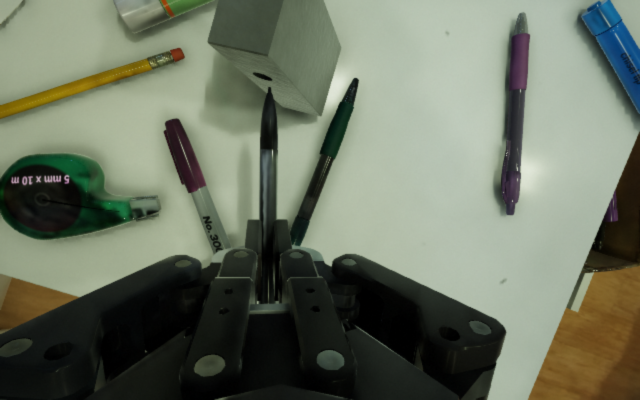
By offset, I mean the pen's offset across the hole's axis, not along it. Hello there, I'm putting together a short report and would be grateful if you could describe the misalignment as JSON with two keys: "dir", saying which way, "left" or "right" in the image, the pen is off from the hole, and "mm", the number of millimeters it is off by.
{"dir": "right", "mm": 4}
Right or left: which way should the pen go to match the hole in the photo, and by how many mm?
Left, 4 mm
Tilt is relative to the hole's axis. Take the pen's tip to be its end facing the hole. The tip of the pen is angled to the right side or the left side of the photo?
It is angled to the left side.
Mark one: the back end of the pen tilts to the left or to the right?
right
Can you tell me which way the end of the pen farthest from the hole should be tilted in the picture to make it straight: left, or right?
Left
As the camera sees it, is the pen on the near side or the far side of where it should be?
the near side
